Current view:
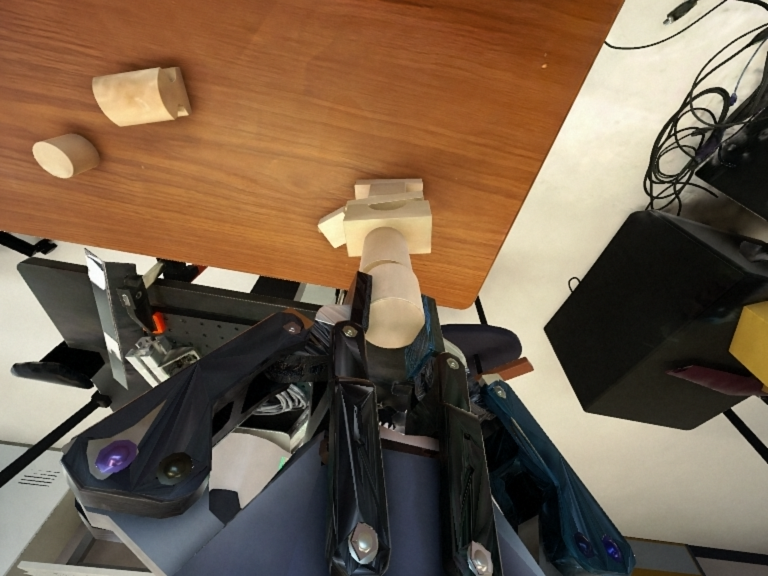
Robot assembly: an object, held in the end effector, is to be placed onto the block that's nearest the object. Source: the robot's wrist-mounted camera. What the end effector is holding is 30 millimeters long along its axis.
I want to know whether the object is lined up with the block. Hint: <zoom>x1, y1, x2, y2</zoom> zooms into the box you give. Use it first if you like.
<zoom>330, 210, 480, 360</zoom>
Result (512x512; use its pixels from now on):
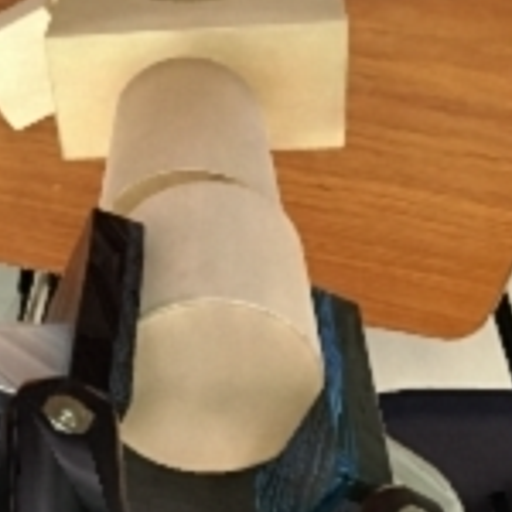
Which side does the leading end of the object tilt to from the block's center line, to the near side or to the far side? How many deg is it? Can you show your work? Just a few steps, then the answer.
Leading end at (206, 263)
30 mm back along its center line: (210, 393)
If it were straight, that would be at (201, 408)
The difference has a component of 14.3 px to the near side
At about 5.58 px/mm, that's 14.3 / 5.58 = 2.6 mm
Its rear end leans asin(2.6 / 30) = 5° that way, so its leading end points to the far side
=> 5° to the far side
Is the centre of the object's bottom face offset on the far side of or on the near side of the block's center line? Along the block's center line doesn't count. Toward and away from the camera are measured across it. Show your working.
Leading end at (206, 263), block at (191, 252)
Gap along the axis ≈ 9.7 mm
Pushed straight on, it lands at (207, 225)
Its miss has a component of 28.3 px to the near side
Scale that way ≈ 5.05 px/mm
Offset = 28.3 / 5.05 = 5.6 mm
=> Near side
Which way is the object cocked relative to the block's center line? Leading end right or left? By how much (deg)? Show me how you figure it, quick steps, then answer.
Leading end at (206, 263)
30 mm back along its center line: (210, 393)
If it were straight, that would be at (201, 408)
The difference has a component of 8.5 px right
At about 7.91 px/mm, that's 8.5 / 7.91 = 1.1 mm
Its rear end leans asin(1.1 / 30) = 2° that way, so its leading end points left
=> 2° left
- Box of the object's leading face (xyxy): [110, 179, 302, 338]
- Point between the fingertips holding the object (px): (200, 303)
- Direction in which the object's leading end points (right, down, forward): [0.00, -0.55, 0.84]
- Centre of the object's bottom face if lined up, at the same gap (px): (188, 291)
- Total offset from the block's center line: 6.1 mm
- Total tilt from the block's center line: 5°
